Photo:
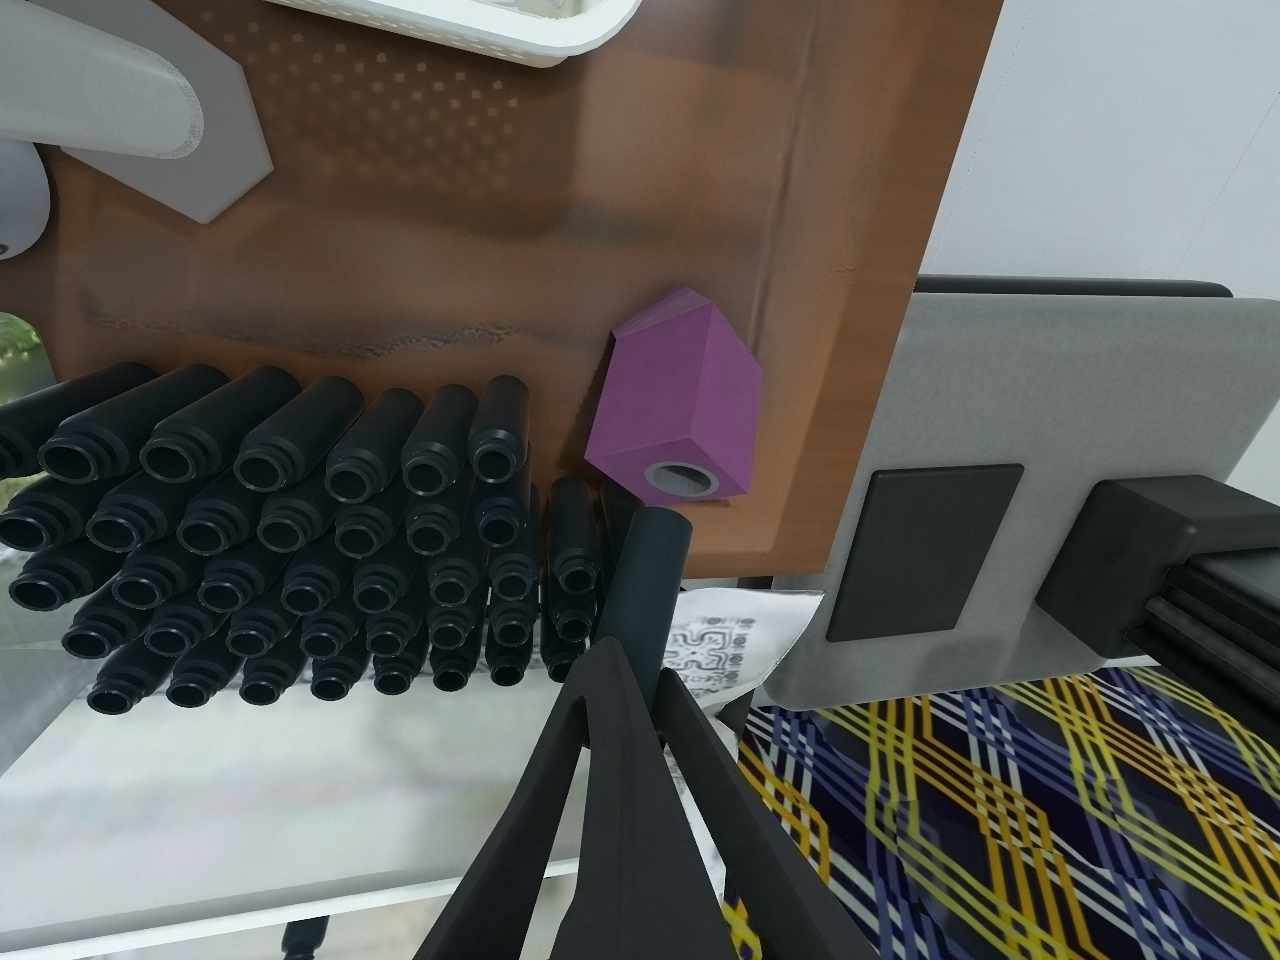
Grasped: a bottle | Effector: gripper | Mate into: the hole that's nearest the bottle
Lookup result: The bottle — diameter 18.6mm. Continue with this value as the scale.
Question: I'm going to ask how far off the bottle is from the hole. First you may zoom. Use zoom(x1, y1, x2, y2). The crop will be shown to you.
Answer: zoom(510, 410, 830, 730)
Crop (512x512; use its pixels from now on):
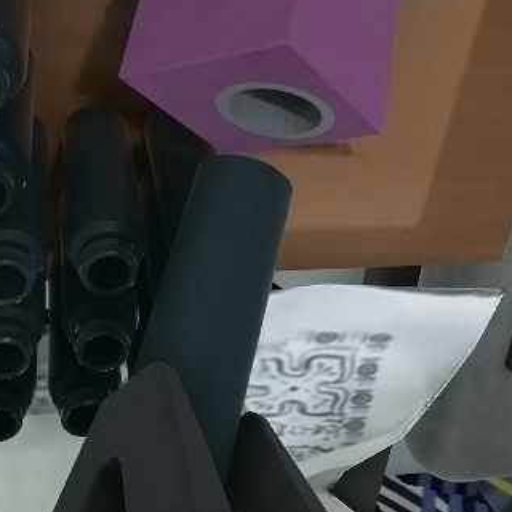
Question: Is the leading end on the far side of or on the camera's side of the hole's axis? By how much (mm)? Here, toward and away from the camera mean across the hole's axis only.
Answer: Camera's side, 3.4 mm
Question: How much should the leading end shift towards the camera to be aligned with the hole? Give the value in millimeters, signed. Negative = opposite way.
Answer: -3.4
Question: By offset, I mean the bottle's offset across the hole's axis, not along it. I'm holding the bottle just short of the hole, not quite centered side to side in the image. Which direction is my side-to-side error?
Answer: Leftward.
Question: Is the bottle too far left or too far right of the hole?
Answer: left
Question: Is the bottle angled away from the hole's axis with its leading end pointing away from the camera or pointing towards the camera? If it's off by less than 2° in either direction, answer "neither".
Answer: Away
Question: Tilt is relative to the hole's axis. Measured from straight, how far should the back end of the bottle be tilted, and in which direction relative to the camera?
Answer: 8°, away from the camera
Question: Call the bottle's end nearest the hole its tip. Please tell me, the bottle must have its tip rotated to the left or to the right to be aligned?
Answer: To the left.
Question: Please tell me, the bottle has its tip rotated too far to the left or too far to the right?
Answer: Too far to the right.
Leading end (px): (245, 178)
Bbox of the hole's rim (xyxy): [226, 88, 322, 133]
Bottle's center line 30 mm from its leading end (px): (204, 328)
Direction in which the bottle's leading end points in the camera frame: [0.26, -0.80, 0.54]
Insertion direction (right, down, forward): [0.19, -0.88, 0.43]
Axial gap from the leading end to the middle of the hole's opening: 16.6 mm
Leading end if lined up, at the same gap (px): (260, 188)
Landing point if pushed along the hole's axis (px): (259, 102)
